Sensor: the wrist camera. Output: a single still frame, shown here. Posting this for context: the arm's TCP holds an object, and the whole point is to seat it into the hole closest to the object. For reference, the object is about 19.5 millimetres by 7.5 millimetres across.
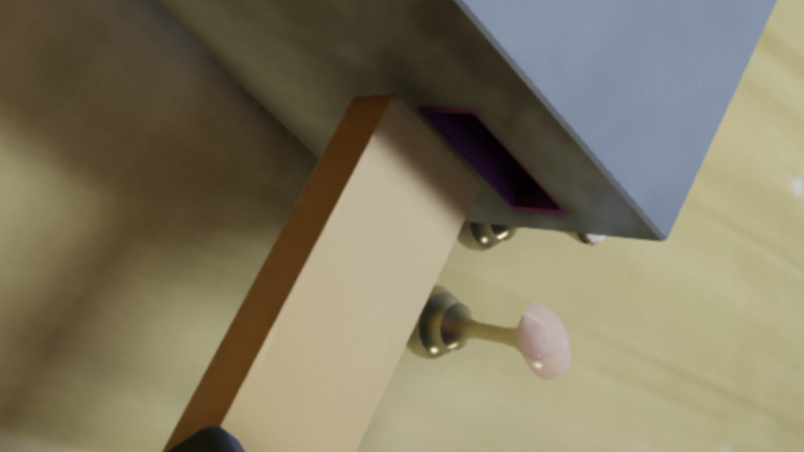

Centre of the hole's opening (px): (493, 162)
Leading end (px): (419, 139)
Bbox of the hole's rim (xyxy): [423, 112, 561, 210]
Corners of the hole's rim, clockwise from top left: (423, 112), (473, 113), (561, 210), (512, 206)
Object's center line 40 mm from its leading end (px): (277, 420)
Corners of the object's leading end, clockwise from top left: (353, 92), (395, 89), (483, 184), (440, 184)
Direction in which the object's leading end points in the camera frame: [0.44, -0.80, 0.40]
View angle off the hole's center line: 66.0°
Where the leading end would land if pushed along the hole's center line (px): (428, 122)
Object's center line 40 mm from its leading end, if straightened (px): (263, 417)
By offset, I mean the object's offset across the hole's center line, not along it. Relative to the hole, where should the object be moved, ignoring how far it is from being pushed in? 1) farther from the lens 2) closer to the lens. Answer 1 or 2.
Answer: 1
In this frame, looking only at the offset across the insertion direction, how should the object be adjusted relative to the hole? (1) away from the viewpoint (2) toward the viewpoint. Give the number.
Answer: 1
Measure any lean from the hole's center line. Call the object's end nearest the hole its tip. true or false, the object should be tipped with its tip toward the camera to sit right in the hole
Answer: true
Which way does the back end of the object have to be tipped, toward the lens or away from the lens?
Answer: Away from the lens
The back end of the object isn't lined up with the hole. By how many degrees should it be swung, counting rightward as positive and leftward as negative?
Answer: -2.3°
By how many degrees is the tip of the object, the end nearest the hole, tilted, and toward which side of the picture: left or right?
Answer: 2.3° to the left
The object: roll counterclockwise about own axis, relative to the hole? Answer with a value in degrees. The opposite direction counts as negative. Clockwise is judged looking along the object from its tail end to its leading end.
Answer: -0.4
